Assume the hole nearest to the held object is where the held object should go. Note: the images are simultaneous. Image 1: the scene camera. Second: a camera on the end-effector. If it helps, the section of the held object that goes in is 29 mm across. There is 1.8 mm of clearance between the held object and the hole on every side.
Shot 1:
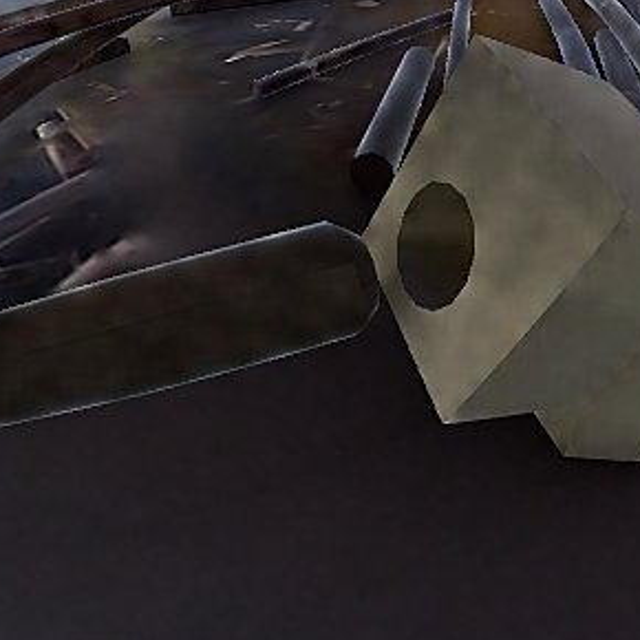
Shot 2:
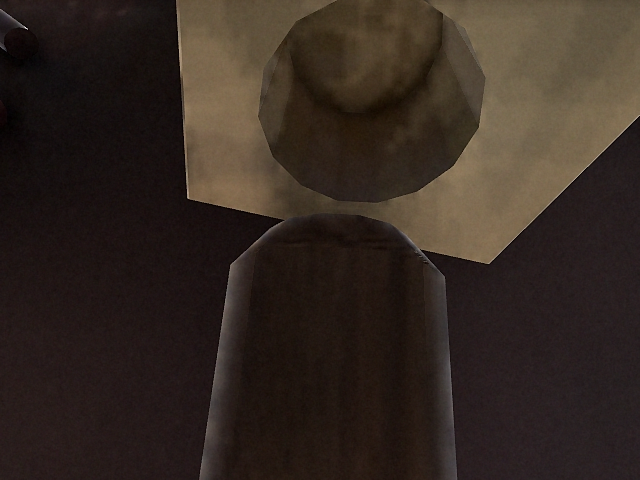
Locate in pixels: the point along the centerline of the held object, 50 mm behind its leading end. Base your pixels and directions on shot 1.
(164, 326)
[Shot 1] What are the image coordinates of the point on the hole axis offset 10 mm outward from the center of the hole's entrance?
(399, 243)
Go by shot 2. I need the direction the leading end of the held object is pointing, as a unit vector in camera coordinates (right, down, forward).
[0.06, -0.93, 0.36]
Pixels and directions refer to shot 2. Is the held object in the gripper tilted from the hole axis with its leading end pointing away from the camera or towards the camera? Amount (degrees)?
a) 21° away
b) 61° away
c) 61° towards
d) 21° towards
d
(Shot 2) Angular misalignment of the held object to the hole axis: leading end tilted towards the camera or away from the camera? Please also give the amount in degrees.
towards, 21°
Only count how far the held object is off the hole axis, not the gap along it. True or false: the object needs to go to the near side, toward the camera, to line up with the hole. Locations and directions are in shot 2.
True
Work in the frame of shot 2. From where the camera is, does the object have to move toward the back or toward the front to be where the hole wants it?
front
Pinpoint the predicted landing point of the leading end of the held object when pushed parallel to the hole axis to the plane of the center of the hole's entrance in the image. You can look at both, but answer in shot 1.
(410, 274)
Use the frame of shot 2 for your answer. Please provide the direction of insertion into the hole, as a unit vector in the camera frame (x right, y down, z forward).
[0.06, -0.74, 0.66]
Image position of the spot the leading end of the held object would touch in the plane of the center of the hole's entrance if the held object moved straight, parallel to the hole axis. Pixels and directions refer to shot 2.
(339, 179)
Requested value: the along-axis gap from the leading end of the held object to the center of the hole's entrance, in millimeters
14.4 mm
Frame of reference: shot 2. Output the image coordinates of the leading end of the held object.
(336, 242)
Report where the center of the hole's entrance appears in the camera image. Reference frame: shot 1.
(432, 245)
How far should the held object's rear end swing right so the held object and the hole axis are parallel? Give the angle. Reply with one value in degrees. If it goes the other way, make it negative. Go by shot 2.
1
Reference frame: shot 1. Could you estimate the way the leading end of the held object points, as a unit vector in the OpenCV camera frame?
[0.92, -0.24, 0.31]
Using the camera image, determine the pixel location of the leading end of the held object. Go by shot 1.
(363, 272)
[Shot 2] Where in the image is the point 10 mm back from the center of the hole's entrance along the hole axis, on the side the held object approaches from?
(369, 161)
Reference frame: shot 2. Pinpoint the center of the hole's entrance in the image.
(367, 121)
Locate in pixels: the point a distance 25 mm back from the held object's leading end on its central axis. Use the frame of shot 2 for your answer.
(328, 438)
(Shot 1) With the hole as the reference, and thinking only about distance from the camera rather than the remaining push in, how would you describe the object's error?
Further from the camera than the target
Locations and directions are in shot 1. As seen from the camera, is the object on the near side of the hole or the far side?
far
